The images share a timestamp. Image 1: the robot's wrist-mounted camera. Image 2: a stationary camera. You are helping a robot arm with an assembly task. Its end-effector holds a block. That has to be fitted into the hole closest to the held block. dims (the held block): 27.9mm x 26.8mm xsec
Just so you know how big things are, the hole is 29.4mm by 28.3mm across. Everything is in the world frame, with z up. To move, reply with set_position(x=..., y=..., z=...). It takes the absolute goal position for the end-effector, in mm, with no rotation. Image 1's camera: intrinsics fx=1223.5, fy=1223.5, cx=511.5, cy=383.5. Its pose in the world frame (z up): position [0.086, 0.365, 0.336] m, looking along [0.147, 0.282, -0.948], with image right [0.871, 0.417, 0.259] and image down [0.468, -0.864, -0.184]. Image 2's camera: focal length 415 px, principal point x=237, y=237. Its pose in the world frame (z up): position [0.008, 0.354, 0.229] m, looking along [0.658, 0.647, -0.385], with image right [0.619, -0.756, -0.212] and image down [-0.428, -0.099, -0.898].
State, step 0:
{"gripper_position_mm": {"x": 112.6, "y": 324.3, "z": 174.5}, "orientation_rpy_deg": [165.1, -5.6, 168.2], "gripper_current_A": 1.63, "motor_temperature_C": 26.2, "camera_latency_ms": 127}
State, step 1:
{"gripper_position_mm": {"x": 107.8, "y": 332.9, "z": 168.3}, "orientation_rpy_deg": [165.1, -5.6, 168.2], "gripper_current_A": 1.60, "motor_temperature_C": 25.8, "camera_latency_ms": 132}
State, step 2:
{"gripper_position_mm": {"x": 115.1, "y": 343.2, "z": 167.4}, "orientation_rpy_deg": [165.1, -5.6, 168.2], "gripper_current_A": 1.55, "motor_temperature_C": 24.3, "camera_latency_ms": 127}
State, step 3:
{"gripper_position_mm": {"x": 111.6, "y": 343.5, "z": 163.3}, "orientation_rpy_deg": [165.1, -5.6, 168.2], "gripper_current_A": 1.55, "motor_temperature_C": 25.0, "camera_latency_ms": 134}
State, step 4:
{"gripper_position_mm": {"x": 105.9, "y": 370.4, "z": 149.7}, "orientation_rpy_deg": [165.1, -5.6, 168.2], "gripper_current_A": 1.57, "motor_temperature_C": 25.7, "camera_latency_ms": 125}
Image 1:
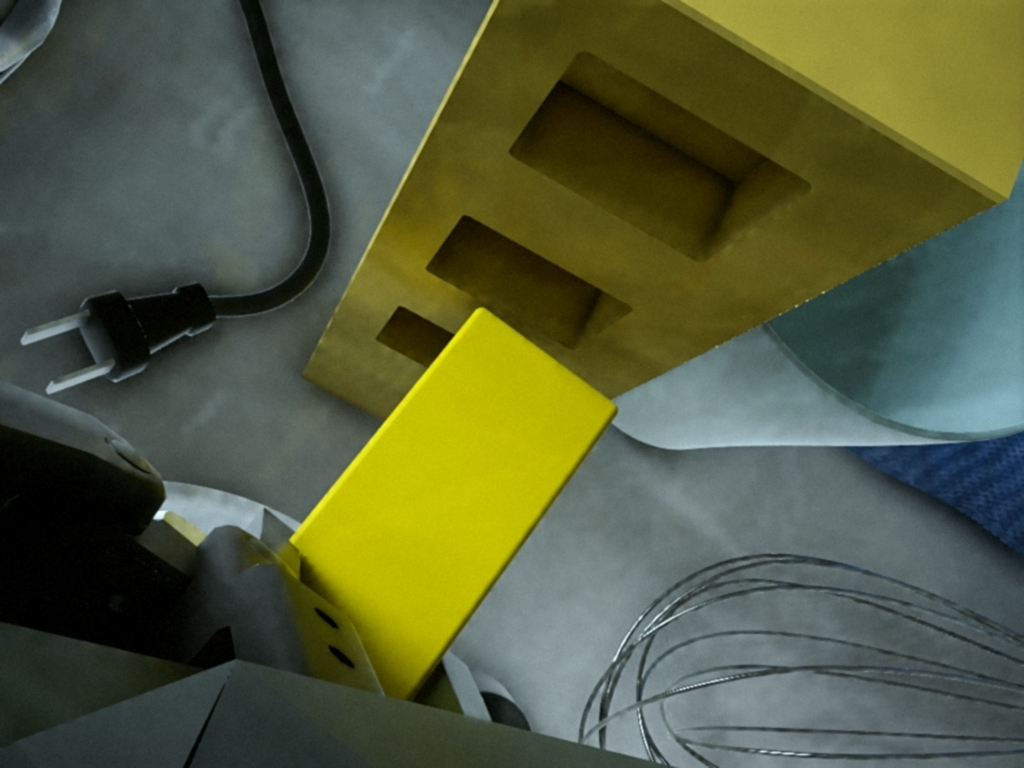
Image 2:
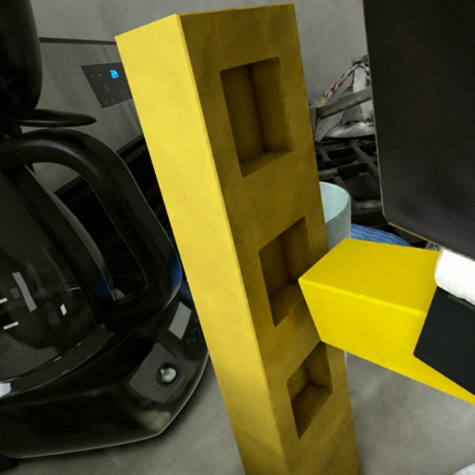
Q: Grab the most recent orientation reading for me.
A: [165.1, -5.6, 168.2]
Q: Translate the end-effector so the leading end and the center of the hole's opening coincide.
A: set_position(x=96.0, y=379.9, z=161.2)
